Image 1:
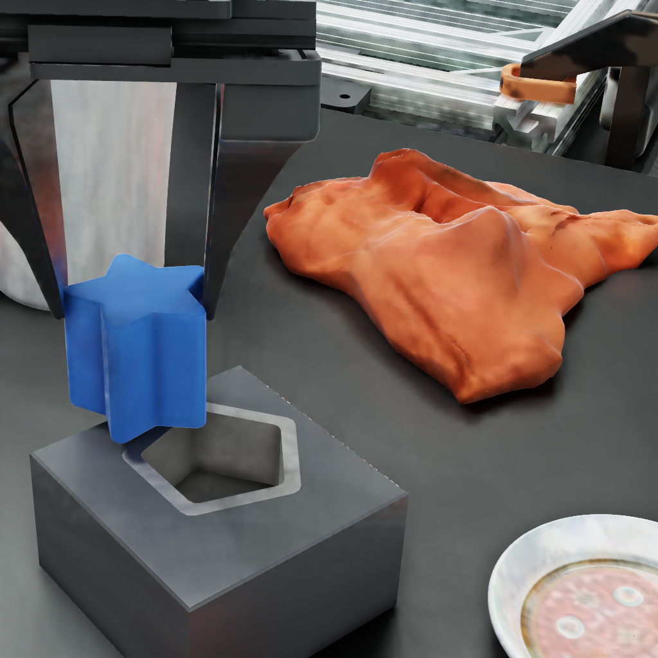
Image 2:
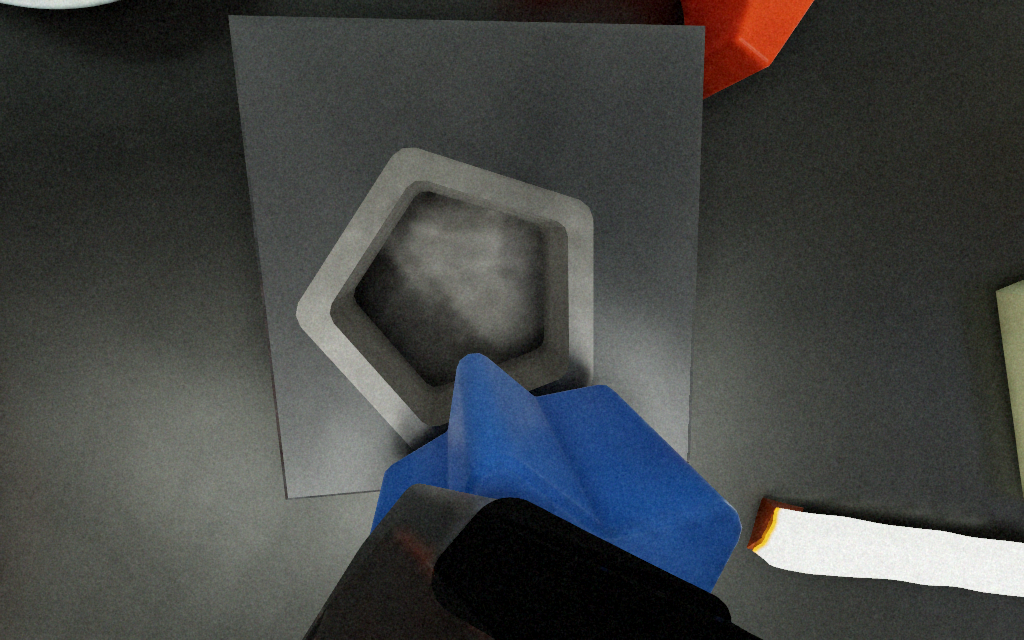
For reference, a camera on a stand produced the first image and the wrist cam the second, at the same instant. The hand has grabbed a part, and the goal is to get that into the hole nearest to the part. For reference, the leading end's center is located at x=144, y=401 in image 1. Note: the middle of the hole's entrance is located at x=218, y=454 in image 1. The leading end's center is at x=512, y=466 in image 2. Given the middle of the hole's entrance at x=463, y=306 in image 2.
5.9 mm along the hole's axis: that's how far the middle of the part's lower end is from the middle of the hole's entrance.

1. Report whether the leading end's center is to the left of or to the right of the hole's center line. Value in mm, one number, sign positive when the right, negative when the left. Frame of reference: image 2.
+0.6

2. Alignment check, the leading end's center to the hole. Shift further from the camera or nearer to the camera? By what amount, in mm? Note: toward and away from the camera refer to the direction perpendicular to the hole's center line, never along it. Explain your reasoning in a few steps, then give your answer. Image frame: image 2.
Image 2: leading end at x=512, y=466, hole at x=463, y=306
Image 1: leading end at x=144, y=401, hole at x=218, y=454
Let g be the gap along the axis, d the offset away from image 2's camera, and s the offset to the right in image 2
s ≈ 0.6 mm
In image 2 it looks 29.6 mm out along the axis: 0.15 g + 0.99 d - 0.02 s = 29.6
In image 1 it looks 16.0 mm out along the axis: 0.78 g + 0.4 d - 0.48 s = 16.0
Solving: g = 6.0 mm, d = 29.0 mm
Final answer: Nearer, 29.0 mm

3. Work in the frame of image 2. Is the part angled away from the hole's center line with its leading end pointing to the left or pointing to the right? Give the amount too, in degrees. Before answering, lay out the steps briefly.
Leading end at x=512, y=466
10 mm back along its center line: x=520, y=496
If it were straight, that would be at x=521, y=495
The difference has a component of 0.3 px to the left
At about 6.35 px/mm, that's 0.3 / 6.35 = 0.0 mm
Its back end leans asin(0.0 / 10) = 0° that way
Final answer: 0°

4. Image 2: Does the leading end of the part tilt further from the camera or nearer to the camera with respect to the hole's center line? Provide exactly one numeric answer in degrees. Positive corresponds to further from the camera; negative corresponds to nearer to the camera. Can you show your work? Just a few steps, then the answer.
If it were straight, the part would be seen about 27° from end-on
It's seen about 28° from end-on
Its back end leans 28 - 27 = 1° further from the camera, so its leading end points nearer to the camera
Final answer: -1
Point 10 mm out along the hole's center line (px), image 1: x=218, y=427
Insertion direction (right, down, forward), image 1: [-0.05, 0.84, 0.55]
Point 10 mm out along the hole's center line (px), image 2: x=465, y=316
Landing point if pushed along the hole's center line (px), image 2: x=508, y=452
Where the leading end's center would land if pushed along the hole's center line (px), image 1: x=145, y=416
